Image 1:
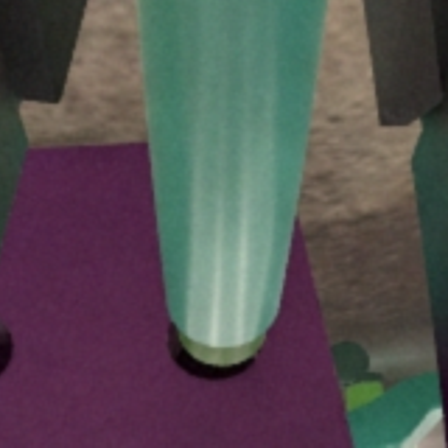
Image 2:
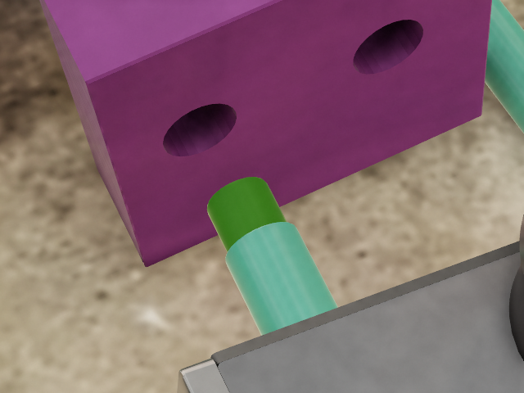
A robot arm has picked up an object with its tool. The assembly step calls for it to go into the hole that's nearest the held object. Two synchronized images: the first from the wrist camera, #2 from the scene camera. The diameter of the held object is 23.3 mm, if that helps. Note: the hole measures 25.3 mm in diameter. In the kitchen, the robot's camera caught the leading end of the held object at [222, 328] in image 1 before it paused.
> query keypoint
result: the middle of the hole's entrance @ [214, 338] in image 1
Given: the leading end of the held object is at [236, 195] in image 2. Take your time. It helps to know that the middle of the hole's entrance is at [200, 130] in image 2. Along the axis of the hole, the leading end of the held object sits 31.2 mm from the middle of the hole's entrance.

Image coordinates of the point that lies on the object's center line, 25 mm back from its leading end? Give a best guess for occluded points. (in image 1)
[223, 286]

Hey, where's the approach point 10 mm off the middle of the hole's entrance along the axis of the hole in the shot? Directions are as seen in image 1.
[214, 326]

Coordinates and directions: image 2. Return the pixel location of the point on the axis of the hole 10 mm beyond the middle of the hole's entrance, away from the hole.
[213, 154]

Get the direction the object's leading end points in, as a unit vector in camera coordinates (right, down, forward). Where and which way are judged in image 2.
[-0.41, -0.80, 0.44]

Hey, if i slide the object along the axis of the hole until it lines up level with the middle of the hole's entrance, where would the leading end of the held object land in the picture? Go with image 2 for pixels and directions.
[194, 117]

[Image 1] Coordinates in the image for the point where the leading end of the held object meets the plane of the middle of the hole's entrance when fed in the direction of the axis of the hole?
[222, 364]

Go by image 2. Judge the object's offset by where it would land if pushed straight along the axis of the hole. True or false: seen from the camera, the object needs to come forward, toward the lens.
False

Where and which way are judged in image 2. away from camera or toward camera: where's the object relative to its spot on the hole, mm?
toward camera, 8.3 mm

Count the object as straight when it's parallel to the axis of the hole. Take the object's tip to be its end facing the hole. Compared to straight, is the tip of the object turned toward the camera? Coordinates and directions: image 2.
Yes

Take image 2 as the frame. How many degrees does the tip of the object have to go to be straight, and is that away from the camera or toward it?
2°, away from the camera

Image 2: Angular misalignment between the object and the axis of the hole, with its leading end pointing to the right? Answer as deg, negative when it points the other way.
+1

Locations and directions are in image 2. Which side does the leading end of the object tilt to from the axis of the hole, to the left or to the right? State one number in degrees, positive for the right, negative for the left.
+1

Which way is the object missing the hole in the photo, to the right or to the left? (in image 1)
It's missing it to the right.
